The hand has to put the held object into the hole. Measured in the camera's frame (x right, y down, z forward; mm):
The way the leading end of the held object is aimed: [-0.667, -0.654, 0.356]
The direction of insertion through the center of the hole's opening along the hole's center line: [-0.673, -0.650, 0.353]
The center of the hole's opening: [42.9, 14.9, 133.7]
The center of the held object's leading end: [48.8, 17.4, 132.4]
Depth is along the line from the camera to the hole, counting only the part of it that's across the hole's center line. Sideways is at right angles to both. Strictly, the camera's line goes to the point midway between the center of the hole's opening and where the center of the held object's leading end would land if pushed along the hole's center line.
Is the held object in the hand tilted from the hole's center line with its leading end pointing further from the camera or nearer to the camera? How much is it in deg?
0°
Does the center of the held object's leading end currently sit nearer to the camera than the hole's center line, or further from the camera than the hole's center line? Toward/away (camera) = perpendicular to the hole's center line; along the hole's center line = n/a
Further
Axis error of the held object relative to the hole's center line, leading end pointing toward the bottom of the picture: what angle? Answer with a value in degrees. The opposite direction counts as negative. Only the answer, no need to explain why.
0
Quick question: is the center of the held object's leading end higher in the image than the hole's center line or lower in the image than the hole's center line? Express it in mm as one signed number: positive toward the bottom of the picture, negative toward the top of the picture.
-2.2
